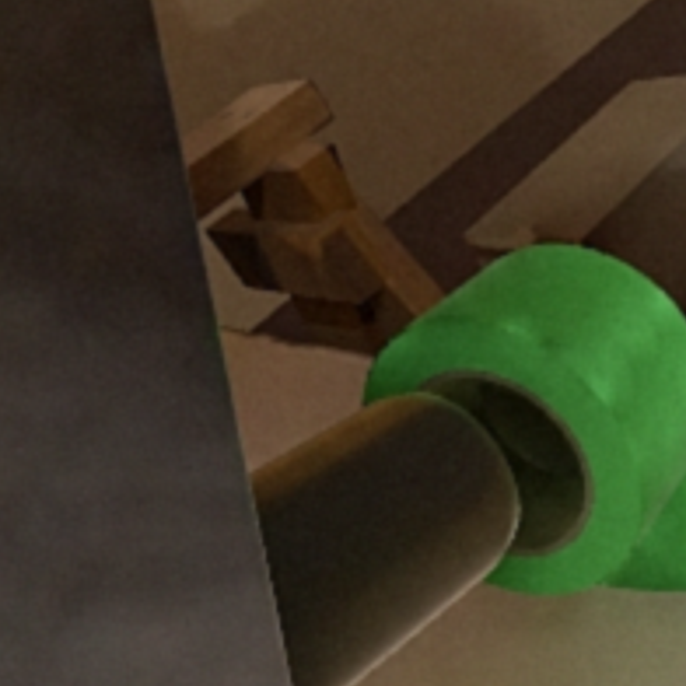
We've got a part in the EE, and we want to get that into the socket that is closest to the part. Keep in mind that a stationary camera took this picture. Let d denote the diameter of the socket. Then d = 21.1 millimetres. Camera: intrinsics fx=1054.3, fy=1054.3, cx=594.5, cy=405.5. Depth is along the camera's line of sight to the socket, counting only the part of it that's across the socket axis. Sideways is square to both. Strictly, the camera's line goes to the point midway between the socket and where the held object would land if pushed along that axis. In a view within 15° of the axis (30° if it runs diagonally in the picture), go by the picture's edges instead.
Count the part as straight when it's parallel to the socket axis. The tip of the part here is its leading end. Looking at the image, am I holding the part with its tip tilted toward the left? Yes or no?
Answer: No
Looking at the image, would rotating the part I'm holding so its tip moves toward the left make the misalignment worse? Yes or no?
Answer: No
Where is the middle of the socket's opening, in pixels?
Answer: (494, 466)
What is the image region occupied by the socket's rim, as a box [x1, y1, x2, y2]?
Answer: [408, 377, 584, 549]
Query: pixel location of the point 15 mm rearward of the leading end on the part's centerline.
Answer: (351, 540)
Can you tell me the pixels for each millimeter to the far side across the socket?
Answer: 6.8
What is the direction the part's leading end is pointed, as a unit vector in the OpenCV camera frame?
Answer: [0.57, -0.42, 0.71]
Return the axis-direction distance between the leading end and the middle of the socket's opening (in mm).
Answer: 3.2 mm
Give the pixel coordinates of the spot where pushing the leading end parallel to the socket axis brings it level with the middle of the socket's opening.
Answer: (474, 450)
